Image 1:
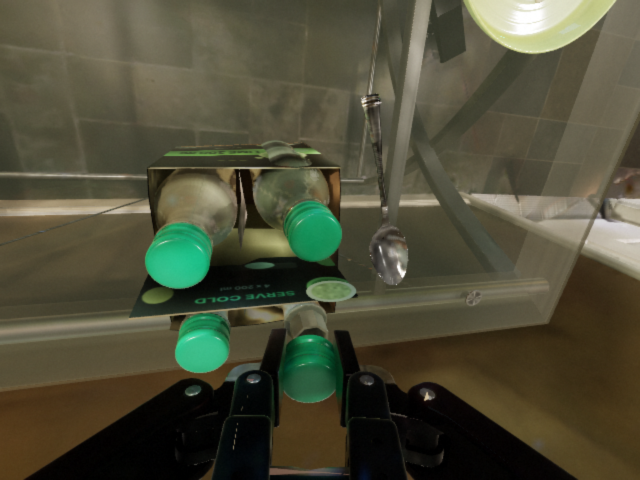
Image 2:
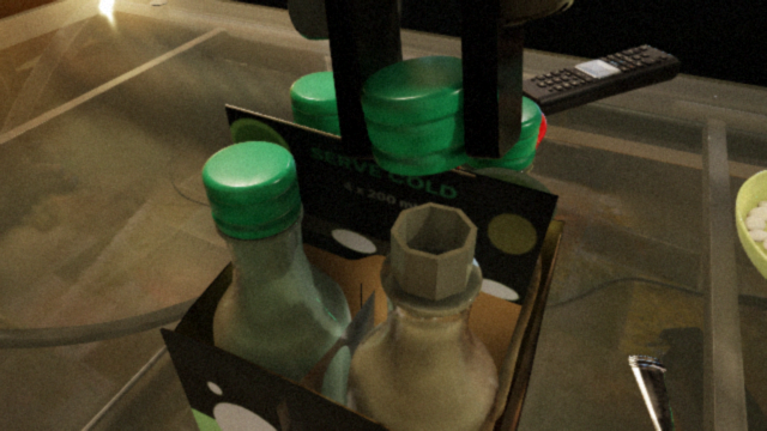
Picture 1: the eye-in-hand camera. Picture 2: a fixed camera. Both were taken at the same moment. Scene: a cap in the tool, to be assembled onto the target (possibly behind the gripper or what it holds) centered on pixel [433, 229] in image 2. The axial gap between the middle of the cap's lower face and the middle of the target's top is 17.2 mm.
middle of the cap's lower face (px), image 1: (309, 354)
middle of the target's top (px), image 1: (311, 340)
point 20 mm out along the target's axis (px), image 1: (319, 369)
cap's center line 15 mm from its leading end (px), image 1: (309, 380)
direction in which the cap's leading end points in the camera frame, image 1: [-0.03, -0.42, 0.91]
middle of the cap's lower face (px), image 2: (428, 147)
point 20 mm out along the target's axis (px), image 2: (438, 158)
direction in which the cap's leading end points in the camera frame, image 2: [0.21, 0.80, 0.56]
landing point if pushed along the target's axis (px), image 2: (425, 206)
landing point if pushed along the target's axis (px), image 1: (302, 330)

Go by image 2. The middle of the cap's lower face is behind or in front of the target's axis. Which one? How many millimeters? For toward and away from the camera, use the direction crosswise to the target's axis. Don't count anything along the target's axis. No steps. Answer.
behind, 8.5 mm

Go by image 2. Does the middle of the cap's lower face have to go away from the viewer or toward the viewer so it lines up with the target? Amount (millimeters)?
toward, 8.5 mm

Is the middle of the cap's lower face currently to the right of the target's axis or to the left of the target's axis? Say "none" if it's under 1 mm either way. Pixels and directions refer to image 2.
left

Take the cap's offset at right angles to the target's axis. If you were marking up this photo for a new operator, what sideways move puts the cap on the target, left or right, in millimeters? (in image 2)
Right, 2.2 mm

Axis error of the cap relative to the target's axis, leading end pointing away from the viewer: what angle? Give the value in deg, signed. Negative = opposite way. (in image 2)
-3

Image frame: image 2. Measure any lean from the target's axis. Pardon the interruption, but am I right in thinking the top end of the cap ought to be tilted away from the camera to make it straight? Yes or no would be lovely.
No

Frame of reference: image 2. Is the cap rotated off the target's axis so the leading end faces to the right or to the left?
right

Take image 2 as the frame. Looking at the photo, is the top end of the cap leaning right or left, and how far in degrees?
Left, 12°

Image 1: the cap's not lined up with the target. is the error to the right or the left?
to the left

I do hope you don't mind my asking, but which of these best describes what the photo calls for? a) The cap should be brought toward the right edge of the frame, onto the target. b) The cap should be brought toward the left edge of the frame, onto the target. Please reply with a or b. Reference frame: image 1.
a
